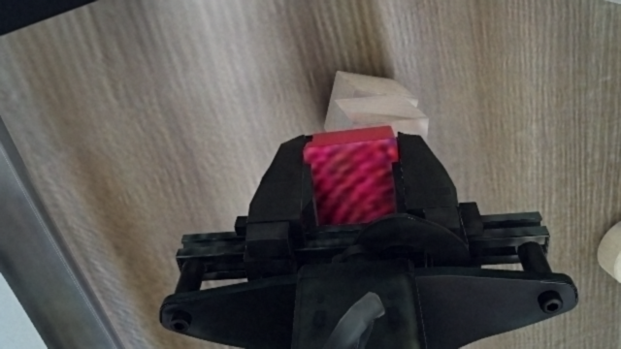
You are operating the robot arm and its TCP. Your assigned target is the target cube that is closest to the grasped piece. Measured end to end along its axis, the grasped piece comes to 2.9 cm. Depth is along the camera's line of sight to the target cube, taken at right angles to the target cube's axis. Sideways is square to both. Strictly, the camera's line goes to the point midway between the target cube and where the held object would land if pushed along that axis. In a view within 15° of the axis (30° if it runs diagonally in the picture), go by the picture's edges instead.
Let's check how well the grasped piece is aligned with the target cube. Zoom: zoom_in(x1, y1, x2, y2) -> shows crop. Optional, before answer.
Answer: zoom_in(180, 0, 510, 330)
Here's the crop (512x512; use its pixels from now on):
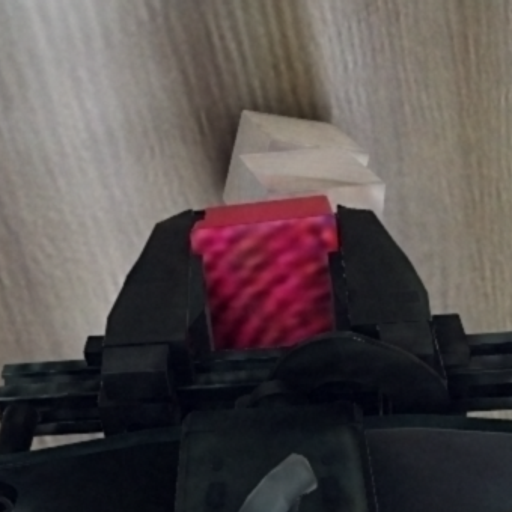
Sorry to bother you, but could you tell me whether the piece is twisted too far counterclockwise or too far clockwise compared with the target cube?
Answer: Counterclockwise
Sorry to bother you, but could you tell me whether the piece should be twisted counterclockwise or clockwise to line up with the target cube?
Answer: Clockwise
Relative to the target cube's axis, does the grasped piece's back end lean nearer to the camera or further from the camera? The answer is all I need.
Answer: nearer
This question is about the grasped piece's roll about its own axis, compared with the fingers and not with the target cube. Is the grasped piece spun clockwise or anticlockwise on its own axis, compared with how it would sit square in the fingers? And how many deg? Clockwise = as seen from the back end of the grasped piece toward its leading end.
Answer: anticlockwise, 2 degrees
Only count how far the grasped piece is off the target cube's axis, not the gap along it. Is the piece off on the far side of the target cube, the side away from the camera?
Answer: No
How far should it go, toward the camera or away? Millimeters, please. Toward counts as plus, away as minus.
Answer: -13 mm
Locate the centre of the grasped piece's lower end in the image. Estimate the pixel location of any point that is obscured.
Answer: [271, 262]
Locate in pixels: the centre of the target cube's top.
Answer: [325, 243]
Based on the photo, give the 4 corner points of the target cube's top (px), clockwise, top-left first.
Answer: [269, 193], [387, 182], [377, 290], [266, 303]
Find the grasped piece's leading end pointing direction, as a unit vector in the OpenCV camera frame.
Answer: [0.09, -0.23, 0.97]
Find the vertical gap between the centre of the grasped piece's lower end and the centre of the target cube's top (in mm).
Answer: 13 mm
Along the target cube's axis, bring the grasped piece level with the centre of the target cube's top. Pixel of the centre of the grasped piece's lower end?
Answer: [256, 240]
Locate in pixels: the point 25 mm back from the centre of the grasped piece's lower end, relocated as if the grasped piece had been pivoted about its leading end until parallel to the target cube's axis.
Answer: [306, 313]
